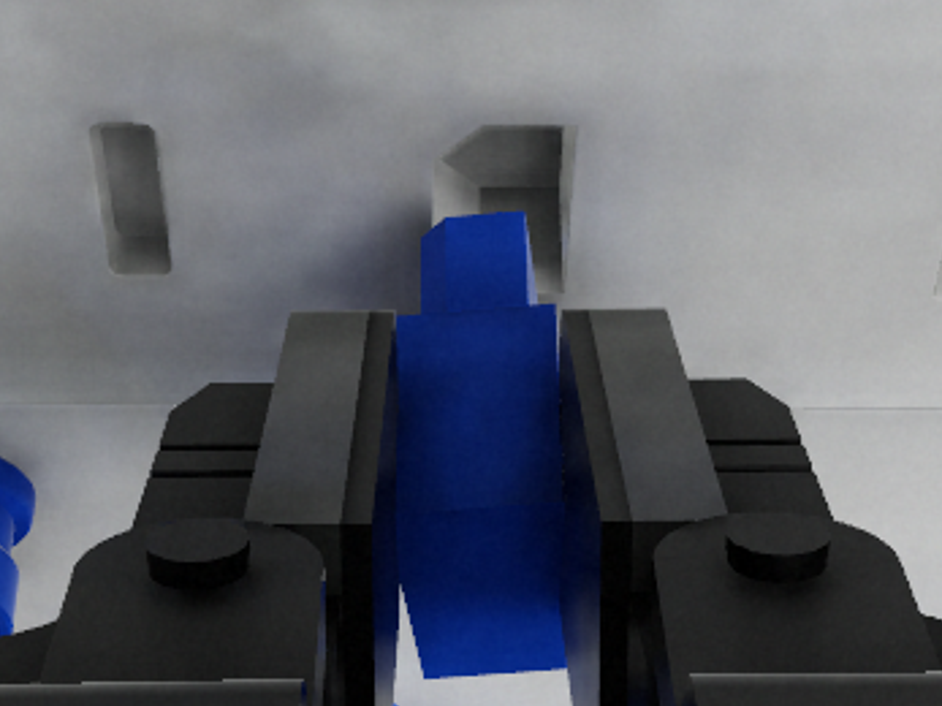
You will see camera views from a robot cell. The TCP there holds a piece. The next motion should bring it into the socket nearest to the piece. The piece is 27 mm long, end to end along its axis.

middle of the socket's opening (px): (502, 214)
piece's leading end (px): (483, 288)
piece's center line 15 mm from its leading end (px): (487, 453)
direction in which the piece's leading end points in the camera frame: [-0.03, -0.79, 0.61]
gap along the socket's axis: 4 mm
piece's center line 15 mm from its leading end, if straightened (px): (484, 452)
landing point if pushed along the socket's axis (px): (482, 246)

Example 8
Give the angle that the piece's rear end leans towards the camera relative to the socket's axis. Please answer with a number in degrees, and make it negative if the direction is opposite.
0

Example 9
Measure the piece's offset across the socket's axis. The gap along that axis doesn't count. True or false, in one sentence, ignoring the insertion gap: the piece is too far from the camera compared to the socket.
True, it is too far from the camera.

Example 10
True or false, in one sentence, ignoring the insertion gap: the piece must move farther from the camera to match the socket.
False, it must not move farther from the camera.
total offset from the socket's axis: 4 mm
